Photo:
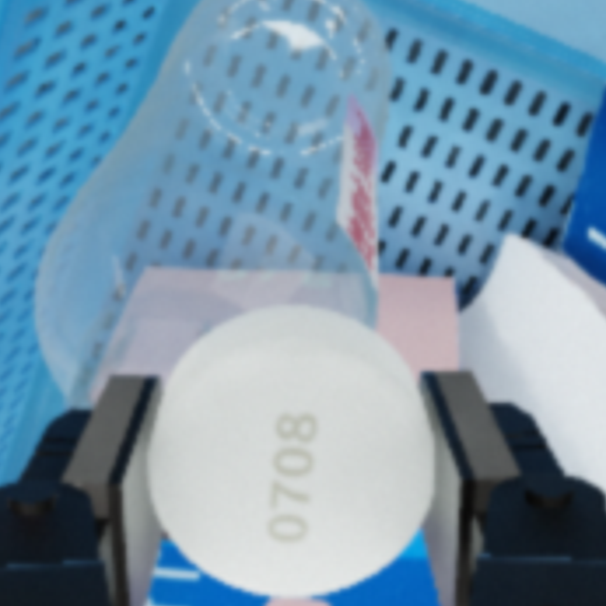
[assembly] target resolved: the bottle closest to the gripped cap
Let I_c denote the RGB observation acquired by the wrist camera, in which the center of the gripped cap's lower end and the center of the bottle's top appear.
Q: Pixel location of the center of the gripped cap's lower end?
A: (291, 427)
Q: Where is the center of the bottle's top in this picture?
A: (161, 444)
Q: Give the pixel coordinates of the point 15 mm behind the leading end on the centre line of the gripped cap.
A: (292, 474)
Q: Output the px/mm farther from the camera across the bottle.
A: 5.2
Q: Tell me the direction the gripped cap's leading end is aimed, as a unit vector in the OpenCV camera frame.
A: [0.02, -0.12, 0.99]
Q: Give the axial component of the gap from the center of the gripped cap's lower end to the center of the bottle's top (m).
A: 0.0049 m
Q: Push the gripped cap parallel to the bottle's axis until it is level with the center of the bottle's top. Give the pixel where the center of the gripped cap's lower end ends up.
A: (295, 406)
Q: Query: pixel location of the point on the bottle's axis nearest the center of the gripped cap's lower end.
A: (154, 465)
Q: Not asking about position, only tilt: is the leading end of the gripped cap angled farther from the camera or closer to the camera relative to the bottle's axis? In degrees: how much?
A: Farther, 15 degrees
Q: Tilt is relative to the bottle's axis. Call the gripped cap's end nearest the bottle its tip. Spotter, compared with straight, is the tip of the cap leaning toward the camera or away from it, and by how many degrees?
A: Away from the camera, 15°
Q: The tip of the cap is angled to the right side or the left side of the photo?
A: It is angled to the left side.
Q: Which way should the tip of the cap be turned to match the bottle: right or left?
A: Right
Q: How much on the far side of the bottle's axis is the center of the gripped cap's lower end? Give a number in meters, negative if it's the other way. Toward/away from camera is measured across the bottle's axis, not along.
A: -0.0129
